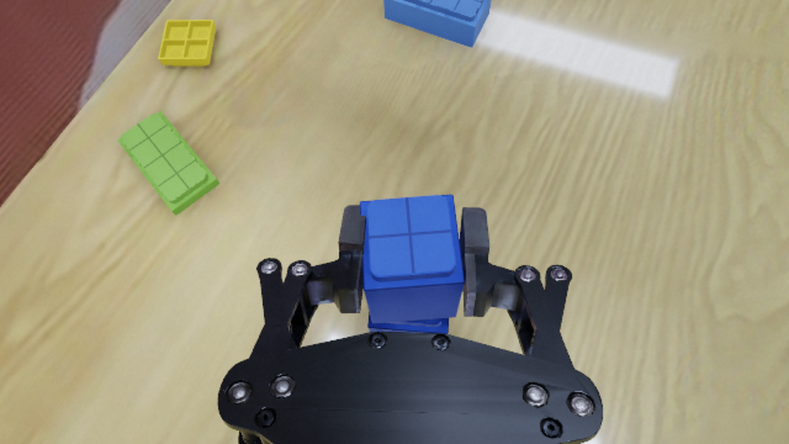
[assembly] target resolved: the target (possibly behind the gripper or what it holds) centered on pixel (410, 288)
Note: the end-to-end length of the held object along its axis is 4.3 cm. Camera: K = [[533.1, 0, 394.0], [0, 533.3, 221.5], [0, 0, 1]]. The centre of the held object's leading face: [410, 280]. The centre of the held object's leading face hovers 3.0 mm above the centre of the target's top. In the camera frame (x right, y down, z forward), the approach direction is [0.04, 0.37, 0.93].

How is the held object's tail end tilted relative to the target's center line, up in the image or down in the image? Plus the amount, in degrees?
Up, 4.1 degrees

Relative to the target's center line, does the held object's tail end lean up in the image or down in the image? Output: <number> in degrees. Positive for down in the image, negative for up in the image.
-4.1

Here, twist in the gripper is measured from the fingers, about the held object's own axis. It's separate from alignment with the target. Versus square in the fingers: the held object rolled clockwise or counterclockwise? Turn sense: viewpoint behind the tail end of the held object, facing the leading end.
Counterclockwise

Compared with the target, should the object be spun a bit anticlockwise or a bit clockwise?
clockwise

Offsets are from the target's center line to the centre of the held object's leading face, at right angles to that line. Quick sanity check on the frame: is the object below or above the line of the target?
Above

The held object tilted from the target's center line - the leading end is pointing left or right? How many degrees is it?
Left, 0.1 degrees

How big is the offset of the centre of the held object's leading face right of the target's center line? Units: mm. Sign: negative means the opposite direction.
+0.1
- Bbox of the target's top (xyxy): [372, 252, 447, 325]
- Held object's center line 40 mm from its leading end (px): [410, 238]
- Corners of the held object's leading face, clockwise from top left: [368, 245], [447, 239], [456, 317], [372, 323]
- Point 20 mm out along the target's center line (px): [410, 274]
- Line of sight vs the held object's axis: 19.4 degrees
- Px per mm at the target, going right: 2.6
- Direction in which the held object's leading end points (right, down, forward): [0.03, 0.43, 0.90]
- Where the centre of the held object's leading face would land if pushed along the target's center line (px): [410, 282]
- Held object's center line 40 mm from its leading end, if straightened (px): [409, 246]
